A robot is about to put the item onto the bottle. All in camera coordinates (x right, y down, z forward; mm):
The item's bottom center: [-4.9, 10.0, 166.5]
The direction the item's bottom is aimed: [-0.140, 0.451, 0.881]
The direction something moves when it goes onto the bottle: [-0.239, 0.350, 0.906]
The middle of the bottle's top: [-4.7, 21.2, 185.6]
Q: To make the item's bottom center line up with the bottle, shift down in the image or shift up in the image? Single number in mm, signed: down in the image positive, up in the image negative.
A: 4
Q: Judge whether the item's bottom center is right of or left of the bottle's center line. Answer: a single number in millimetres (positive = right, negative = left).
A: -5
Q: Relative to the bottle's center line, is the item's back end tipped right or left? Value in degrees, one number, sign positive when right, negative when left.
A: -6
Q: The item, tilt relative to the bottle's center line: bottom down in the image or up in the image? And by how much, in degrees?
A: 6° down
